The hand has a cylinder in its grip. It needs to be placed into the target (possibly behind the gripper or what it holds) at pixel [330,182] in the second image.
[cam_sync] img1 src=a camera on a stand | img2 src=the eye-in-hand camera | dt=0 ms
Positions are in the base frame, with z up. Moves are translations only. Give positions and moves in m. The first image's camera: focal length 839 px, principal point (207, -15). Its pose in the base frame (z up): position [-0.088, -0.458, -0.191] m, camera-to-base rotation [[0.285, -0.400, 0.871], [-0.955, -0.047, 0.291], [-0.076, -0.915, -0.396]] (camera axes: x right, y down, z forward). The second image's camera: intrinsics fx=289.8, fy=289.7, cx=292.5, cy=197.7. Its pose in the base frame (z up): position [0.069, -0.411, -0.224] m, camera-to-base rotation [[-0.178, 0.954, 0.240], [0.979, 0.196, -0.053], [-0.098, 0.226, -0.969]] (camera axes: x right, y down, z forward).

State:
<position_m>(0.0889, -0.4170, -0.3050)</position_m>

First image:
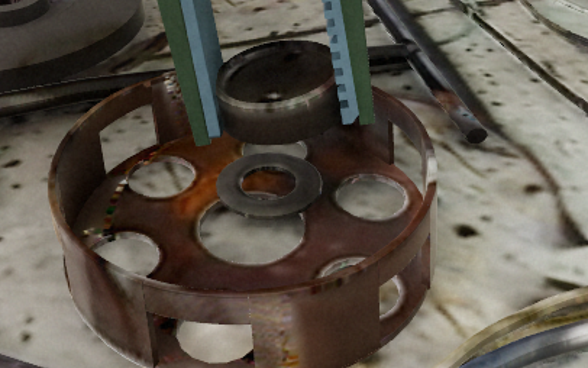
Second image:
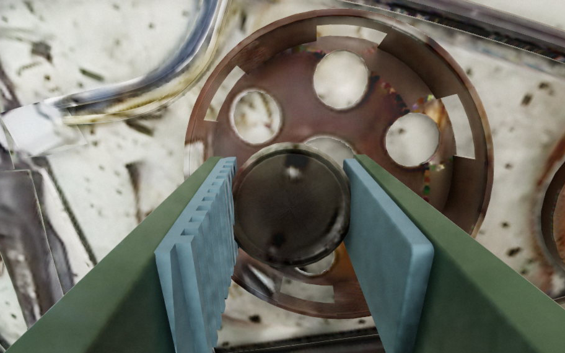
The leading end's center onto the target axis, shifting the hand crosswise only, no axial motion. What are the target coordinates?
(0.0838, -0.4055, -0.3050)

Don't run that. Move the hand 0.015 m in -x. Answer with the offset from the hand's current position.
(-0.0150, 0.0000, 0.0000)
